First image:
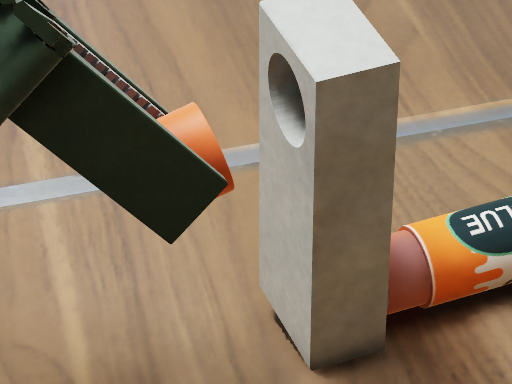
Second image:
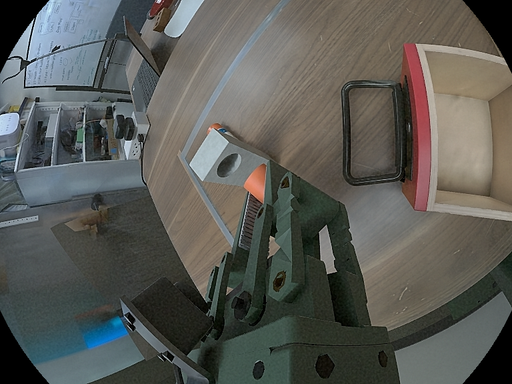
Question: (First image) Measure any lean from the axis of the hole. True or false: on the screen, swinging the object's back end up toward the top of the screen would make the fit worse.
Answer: False
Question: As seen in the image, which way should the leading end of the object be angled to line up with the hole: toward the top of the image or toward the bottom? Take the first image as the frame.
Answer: bottom
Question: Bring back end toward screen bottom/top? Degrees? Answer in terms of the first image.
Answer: Toward screen top, 11.0°
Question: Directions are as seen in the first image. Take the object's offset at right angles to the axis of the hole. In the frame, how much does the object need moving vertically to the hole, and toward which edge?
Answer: 8 mm, toward the top edge
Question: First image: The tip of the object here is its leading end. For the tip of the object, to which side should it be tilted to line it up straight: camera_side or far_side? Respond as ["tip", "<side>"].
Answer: ["tip", "far_side"]
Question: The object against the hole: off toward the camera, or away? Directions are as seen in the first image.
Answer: toward the camera
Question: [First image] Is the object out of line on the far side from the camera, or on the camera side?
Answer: On the camera side, 6 mm.
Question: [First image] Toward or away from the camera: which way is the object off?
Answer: Toward the camera
